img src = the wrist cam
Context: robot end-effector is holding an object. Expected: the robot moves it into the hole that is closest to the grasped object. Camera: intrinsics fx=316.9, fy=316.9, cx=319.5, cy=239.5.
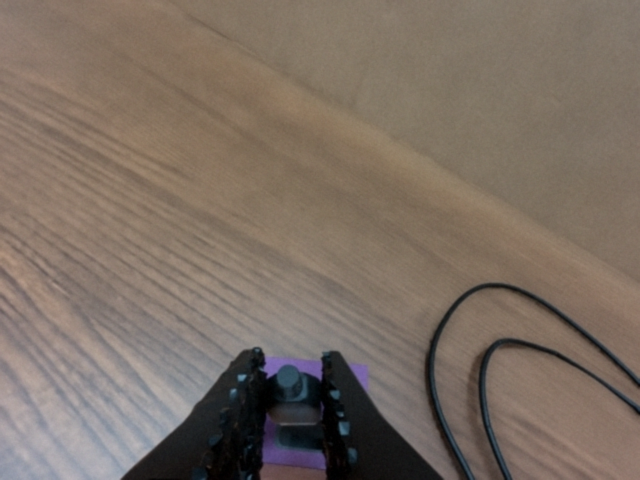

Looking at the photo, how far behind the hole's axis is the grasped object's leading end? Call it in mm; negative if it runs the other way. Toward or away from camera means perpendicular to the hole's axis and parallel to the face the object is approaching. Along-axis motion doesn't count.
1.7
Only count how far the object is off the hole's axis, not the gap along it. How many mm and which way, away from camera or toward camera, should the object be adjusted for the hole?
1.7 mm toward the camera.
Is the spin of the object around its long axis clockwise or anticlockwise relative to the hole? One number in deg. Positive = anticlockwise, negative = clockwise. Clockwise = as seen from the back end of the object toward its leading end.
7
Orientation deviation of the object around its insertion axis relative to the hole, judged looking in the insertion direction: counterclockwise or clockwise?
counterclockwise
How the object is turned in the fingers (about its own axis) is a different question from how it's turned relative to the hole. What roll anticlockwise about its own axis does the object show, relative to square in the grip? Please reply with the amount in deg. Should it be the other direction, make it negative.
-2
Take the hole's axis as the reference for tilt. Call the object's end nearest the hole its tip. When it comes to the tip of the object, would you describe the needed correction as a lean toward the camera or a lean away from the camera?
Toward
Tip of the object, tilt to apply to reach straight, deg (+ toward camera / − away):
5°
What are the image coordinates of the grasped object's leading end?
(298, 417)
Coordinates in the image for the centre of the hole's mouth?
(303, 432)
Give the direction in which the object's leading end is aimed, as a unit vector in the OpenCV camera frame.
[0.01, 0.65, 0.76]
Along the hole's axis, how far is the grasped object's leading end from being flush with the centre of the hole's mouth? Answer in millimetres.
Hard to tell when looking along the axis: probably 10 to 24 mm. A side view would help.
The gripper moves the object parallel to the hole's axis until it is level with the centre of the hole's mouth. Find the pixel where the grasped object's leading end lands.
(301, 428)
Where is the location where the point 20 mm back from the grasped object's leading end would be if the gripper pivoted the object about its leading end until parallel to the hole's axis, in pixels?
(293, 395)
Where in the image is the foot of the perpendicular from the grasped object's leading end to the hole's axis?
(301, 422)
